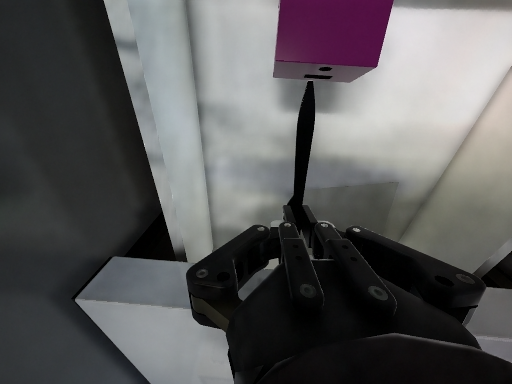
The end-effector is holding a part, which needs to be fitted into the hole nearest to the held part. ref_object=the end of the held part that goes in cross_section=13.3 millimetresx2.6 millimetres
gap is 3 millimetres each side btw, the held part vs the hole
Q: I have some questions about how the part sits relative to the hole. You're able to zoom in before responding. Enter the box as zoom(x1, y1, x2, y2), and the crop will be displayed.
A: zoom(270, 40, 370, 140)
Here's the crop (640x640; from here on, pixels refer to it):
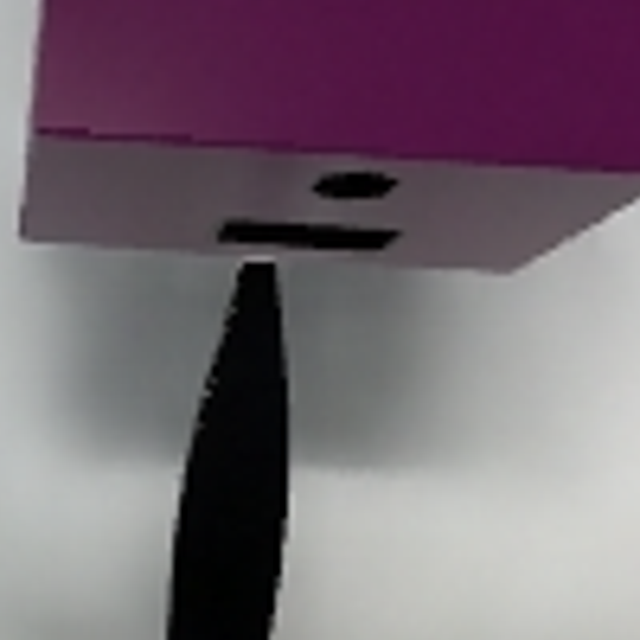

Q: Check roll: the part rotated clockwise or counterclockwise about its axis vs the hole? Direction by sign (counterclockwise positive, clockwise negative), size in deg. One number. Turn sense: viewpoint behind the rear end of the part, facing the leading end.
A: -1.6

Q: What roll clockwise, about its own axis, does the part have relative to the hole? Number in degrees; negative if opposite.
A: 1.6

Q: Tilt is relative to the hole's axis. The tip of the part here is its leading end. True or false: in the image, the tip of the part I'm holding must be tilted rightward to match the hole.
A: True

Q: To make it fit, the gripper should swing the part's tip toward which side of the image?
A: Right

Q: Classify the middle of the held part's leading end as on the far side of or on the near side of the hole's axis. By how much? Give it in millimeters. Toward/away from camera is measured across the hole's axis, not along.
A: Can't tell exactly from this view: probably between 7 mm to the near side and 4 mm to the far side. I'd look again from closer, or from another side.

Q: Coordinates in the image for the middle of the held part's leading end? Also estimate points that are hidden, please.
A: (258, 263)

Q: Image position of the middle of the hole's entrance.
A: (305, 236)

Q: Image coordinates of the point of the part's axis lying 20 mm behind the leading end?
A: (239, 457)

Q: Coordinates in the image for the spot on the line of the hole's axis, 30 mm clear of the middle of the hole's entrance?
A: (260, 521)

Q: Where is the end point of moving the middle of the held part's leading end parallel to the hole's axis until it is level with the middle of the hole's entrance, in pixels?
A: (263, 231)
